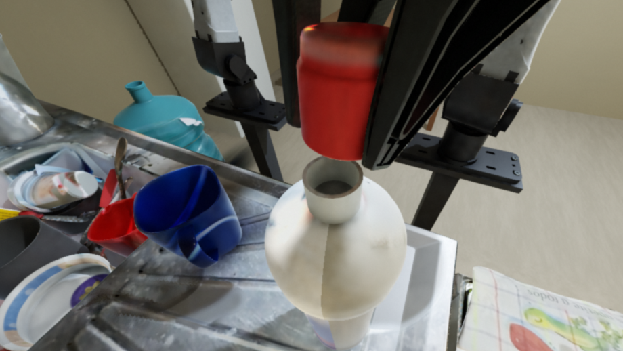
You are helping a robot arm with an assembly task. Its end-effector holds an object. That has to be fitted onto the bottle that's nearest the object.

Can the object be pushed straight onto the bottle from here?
Not yet. Tilt the object's rear end 4° to the left and 4° toward the viewer, pivoting on its lower end. Move the object 4.7 mm to the left and 2.6 mm toward the viewer. Then push it straight on.
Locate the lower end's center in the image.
(345, 136)
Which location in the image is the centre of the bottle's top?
(332, 174)
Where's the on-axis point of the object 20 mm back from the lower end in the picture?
(350, 71)
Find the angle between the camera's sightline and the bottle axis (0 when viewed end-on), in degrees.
44°
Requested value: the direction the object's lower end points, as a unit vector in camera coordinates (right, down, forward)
[-0.05, 0.73, 0.69]
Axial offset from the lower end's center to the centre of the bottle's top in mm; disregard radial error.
15.0 mm
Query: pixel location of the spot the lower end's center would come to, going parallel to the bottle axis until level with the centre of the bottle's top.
(345, 168)
